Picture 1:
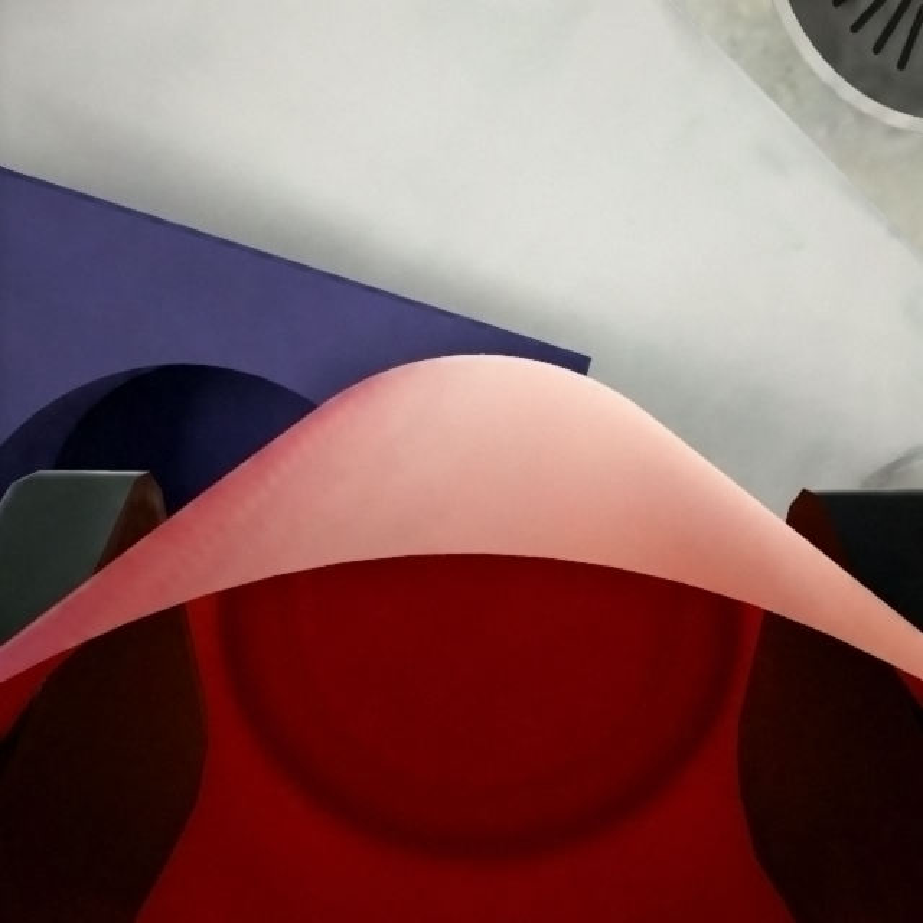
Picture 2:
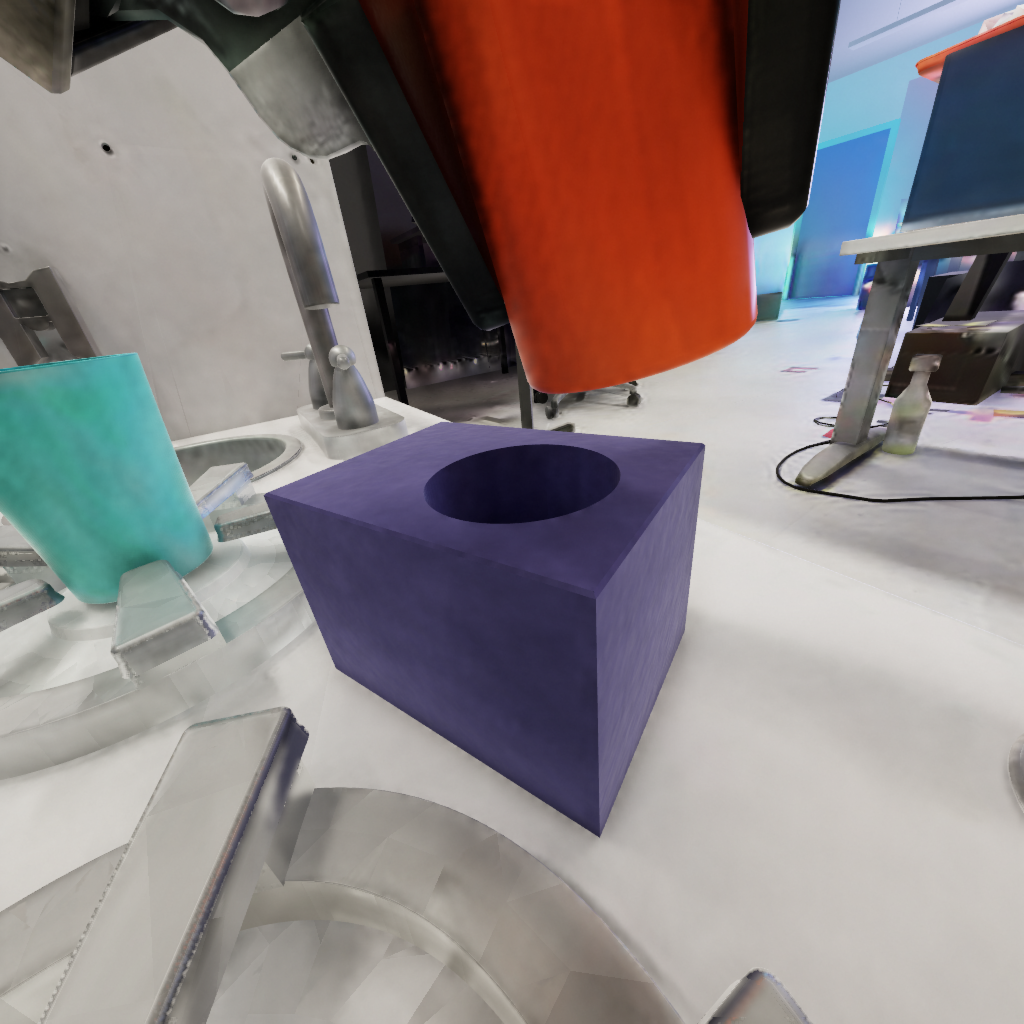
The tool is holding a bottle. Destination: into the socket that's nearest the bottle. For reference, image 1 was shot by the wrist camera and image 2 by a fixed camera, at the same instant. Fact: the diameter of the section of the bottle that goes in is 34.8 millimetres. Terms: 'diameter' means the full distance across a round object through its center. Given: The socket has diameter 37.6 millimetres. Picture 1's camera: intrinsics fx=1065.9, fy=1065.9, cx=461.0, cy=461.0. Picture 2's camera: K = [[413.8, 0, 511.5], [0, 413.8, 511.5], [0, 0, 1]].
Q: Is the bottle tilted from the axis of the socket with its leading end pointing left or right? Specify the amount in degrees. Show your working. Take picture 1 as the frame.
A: Leading end at x=478, y=612
30 mm back along its center line: x=475, y=843
If it were straight, that would be at x=628, y=790
The difference has a component of 148.5 px left
At about 24.48 px/mm, that's 148.5 / 24.48 = 6.1 mm
Its tail end leans asin(6.1 / 30) = 12° that way, so its leading end points right
So: Right, 12°
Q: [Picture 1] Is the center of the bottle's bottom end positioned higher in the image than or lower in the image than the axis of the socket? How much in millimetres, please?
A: Higher, 2.4 mm
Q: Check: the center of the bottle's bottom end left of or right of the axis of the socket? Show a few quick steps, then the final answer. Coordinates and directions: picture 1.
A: Leading end at x=478, y=612, socket at x=188, y=592
Gap along the axis ≈ 20.3 mm
Pushed straight in, it lands at x=431, y=556
Its miss has a component of 243.9 px right
Scale that way ≈ 11.97 px/mm
Offset = 243.9 / 11.97 = 20.4 mm
So: Right
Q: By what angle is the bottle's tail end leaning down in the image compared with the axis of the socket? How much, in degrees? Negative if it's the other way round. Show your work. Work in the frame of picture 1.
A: Leading end at x=478, y=612
30 mm back along its center line: x=475, y=843
If it were straight, that would be at x=628, y=790
The difference has a component of 48.1 px down in the image
At about 24.24 px/mm, that's 48.1 / 24.24 = 2.0 mm
Its tail end leans asin(2.0 / 30) = 4° that way, so its leading end points up in the image
So: +4
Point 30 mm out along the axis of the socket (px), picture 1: x=151, y=711
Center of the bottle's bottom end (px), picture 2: x=633, y=356
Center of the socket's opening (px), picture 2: x=520, y=476
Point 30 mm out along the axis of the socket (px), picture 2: x=502, y=303
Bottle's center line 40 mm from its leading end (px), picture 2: x=570, y=17
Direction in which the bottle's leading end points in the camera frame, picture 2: [0.31, 0.84, 0.44]
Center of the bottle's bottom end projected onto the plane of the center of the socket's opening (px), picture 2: x=630, y=472
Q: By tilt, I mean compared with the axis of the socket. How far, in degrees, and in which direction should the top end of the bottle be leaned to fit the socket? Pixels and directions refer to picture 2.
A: 12° to the right
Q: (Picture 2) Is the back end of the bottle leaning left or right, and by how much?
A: Left, 12°
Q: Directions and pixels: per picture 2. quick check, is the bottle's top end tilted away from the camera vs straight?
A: no
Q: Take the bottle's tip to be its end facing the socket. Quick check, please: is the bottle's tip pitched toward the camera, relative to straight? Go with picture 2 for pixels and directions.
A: No
